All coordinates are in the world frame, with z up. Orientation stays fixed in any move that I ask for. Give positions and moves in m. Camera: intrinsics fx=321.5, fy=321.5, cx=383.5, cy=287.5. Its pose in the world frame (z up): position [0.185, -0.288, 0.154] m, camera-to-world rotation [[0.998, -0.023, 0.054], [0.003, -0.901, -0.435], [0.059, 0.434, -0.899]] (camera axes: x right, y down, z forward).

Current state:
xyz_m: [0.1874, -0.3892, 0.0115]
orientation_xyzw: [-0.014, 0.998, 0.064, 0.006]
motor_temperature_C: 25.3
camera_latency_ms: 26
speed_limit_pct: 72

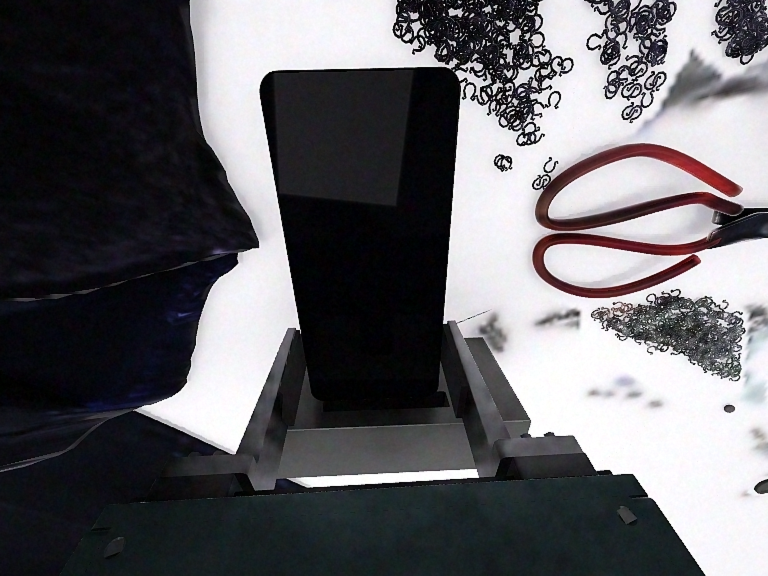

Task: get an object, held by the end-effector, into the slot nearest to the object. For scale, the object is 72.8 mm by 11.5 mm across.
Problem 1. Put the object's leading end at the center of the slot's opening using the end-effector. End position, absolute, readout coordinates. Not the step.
[0.1927, -0.3909, 0.0172]
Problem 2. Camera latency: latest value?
26 ms
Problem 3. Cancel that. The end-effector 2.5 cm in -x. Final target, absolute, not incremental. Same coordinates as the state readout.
[0.1624, -0.3892, 0.0115]
